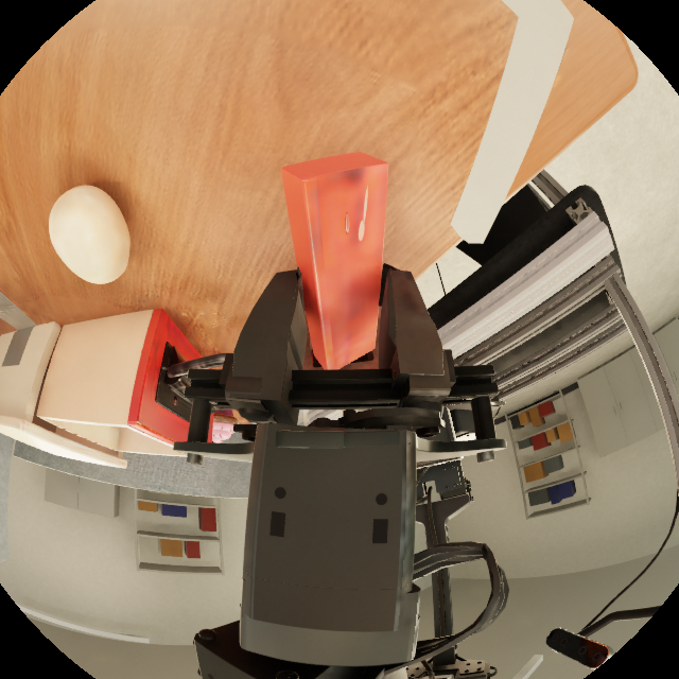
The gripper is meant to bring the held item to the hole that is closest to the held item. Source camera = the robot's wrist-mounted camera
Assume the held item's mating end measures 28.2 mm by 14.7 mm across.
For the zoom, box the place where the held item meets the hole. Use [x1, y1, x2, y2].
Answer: [190, 150, 510, 470]
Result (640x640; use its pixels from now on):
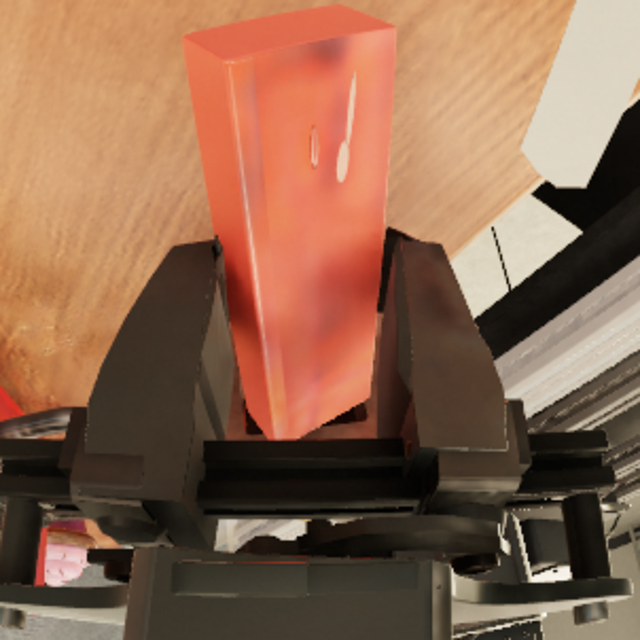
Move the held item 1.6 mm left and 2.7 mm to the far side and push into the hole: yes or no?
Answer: No. Tilt the held item's tail end 7° to the near side, pivoting on its leading end. Twist it 25° clockwise, as seen from its tail end. Then make that move, and slide it straight in.
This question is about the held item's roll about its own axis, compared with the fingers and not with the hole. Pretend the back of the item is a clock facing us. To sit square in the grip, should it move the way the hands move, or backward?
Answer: It should move the way the hands move, 32°.
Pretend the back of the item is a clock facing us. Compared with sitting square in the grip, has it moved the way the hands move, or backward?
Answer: It has moved backward, 32°.
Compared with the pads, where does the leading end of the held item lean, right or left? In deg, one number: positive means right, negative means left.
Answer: -2
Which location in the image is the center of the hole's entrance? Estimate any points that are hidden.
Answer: (302, 397)
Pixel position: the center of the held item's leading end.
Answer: (308, 404)
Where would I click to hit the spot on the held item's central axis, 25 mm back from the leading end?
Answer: (309, 338)
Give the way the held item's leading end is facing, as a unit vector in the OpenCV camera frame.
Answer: [0.01, 0.61, 0.80]
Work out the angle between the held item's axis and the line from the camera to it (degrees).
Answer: 35
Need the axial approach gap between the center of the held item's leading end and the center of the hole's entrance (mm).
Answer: 1.4
